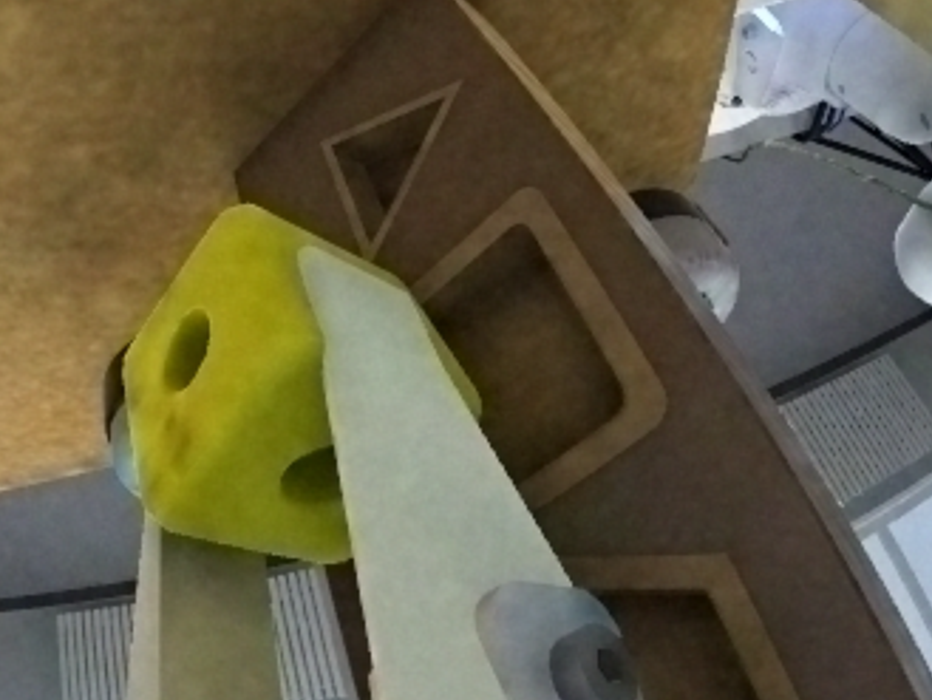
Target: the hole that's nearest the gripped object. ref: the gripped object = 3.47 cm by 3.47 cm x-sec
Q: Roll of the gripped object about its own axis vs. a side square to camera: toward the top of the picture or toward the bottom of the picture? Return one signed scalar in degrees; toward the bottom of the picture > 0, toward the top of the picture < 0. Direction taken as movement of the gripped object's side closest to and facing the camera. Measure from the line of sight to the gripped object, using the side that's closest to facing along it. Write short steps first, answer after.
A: Across its leading end, its midline runs from [315, 490] to [447, 340]
Square to the camera, that would run from [341, 522] to [413, 317]
So it's rolled about 32° toward the bottom of the picture
Answer: +32
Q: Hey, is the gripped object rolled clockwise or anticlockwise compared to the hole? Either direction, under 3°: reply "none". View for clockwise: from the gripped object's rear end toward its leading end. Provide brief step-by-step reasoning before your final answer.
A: Across its leading end, its midline runs from [315, 490] to [447, 340]
Matched to the hole, that would run from [311, 474] to [455, 355]
So it's rolled about 11° anticlockwise
Answer: Anticlockwise
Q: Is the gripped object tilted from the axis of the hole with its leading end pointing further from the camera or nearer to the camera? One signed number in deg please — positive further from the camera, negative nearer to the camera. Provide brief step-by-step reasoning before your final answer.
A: Leading end at [378, 420]
30 mm back along its center line: [214, 362]
If it were straight, that would be at [223, 367]
The difference has a component of 10.6 px further from the camera
At about 4.08 px/mm, that's 10.6 / 4.08 = 2.6 mm
Its rear end leans asin(2.6 / 30) = 5° that way, so its leading end points nearer to the camera
Answer: -5
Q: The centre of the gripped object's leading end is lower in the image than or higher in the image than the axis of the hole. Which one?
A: Lower
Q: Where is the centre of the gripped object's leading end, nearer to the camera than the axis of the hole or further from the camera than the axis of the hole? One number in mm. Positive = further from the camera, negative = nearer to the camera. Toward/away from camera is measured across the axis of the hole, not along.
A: +8.9
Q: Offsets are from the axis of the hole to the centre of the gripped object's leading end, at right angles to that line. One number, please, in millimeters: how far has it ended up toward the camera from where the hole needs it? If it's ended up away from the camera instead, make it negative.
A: -8.9 mm
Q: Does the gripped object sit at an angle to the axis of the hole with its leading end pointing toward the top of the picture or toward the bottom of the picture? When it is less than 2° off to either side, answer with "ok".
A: ok
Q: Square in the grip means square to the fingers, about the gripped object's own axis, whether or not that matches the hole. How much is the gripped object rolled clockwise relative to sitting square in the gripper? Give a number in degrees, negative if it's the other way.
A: -12
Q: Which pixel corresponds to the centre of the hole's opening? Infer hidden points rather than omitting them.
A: [478, 377]
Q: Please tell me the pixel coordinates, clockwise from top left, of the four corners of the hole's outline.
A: [362, 354], [522, 215], [632, 404], [425, 544]
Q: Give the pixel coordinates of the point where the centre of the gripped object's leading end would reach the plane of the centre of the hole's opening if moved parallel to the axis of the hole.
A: [412, 431]
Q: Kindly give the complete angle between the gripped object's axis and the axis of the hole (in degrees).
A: 5°
